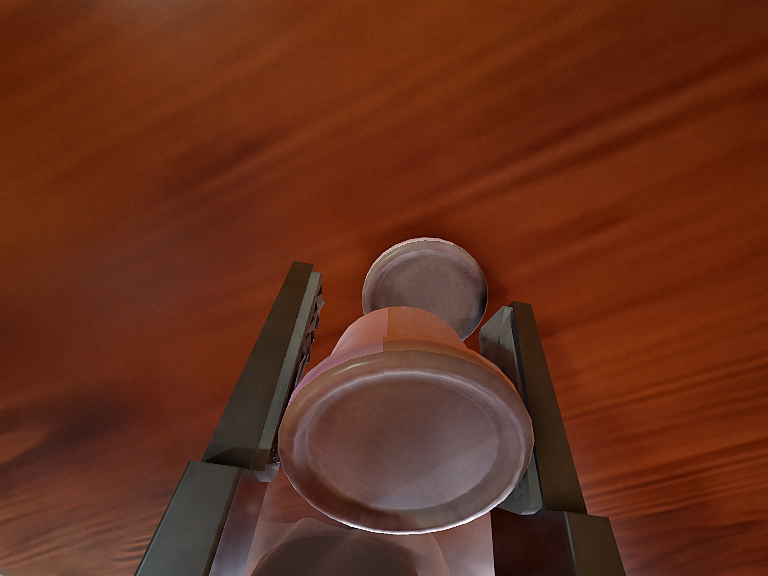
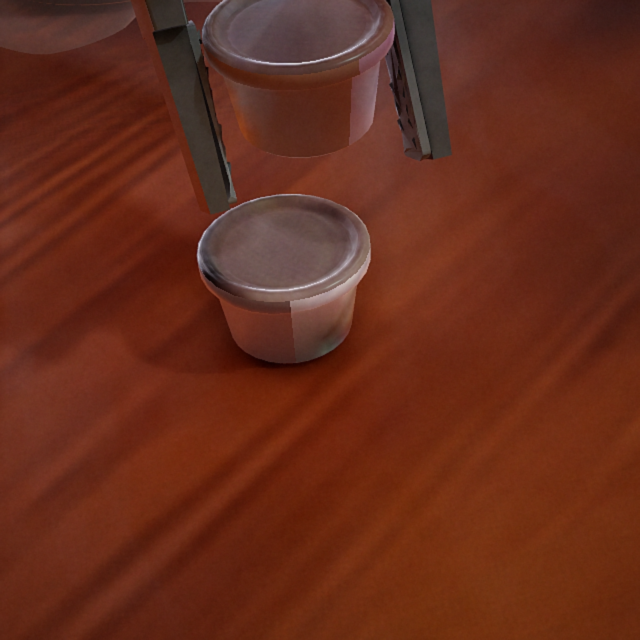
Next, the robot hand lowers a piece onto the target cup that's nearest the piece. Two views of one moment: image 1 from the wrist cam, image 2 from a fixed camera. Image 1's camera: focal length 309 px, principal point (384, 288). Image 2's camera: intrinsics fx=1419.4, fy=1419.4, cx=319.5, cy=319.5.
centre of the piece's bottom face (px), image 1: (399, 361)
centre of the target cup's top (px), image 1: (424, 303)
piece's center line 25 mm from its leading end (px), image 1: (404, 456)
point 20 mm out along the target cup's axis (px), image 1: (432, 337)
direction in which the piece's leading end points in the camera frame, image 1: [0.01, -0.40, 0.92]
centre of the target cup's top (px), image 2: (283, 242)
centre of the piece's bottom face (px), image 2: (307, 121)
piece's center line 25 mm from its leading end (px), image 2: (297, 23)
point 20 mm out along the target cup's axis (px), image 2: (275, 172)
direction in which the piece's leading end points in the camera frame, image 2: [0.08, 0.75, 0.66]
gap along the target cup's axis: 30.2 mm
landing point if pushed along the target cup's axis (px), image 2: (316, 229)
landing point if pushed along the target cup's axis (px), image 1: (396, 303)
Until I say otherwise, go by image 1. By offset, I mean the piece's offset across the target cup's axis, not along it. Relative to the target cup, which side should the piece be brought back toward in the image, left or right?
Right
